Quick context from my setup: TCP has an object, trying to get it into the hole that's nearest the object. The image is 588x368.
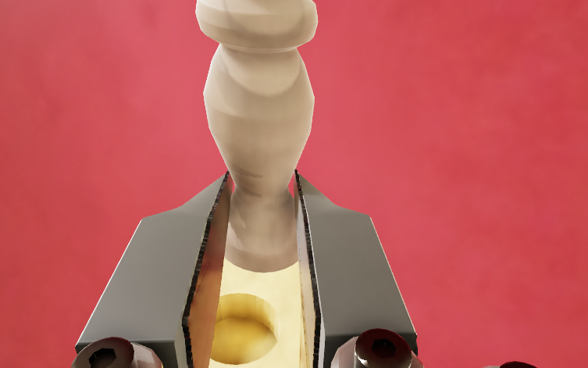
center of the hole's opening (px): (237, 325)
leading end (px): (263, 246)
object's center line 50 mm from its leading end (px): (269, 69)
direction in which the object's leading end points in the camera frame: [-0.08, 0.80, 0.60]
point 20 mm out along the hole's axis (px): (235, 283)
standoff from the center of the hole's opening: 28.4 mm
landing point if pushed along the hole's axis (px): (261, 309)
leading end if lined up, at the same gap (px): (235, 262)
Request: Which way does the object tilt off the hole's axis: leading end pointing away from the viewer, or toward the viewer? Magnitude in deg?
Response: toward, 0.5°
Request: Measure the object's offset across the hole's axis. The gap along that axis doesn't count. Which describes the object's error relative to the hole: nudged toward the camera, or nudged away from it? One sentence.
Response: It's nudged away from the camera.
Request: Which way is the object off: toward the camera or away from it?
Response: Away from the camera, 5.5 mm.
